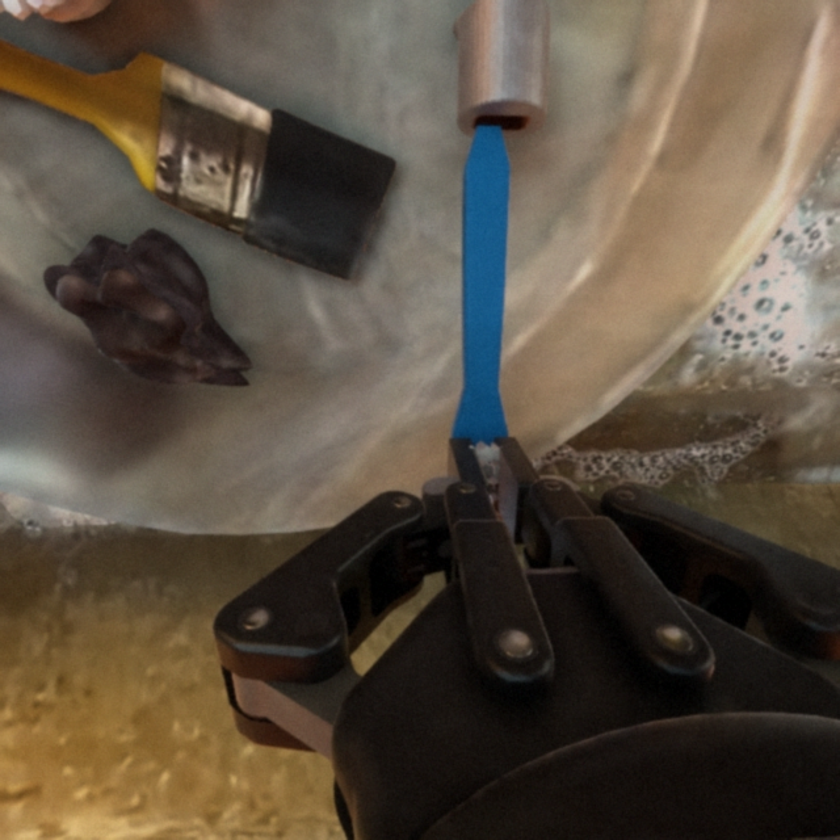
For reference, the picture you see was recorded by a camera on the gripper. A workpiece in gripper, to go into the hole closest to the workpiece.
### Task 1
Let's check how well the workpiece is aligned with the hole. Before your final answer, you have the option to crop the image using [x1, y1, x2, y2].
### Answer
[390, 110, 670, 390]
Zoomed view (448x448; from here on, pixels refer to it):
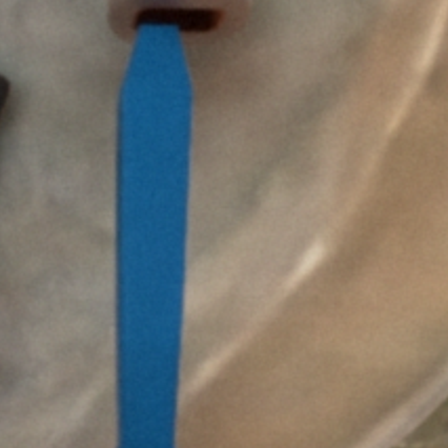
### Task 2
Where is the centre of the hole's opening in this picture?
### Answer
(178,20)
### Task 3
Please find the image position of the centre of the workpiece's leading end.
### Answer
(156,30)
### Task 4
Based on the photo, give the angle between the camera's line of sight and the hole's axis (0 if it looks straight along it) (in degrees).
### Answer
67 deg
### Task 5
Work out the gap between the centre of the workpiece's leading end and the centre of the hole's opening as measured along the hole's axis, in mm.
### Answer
2.6 mm
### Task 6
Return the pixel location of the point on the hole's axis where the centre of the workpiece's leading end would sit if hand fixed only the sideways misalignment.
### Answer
(177,33)
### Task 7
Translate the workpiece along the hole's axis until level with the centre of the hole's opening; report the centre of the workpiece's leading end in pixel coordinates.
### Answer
(156,17)
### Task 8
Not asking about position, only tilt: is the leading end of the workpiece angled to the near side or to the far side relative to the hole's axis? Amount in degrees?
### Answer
Near side, 1 deg
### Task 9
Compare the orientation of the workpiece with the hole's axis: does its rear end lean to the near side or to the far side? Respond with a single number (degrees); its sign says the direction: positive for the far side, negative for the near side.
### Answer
1
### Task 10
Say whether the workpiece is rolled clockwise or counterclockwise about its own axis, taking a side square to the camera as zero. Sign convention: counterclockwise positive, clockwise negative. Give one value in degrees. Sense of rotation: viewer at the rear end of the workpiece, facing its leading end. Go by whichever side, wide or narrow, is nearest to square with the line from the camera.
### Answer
-10
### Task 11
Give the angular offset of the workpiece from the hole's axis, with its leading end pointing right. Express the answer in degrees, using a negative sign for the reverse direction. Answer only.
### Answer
0
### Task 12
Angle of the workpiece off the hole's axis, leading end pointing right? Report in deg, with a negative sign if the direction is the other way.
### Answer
0
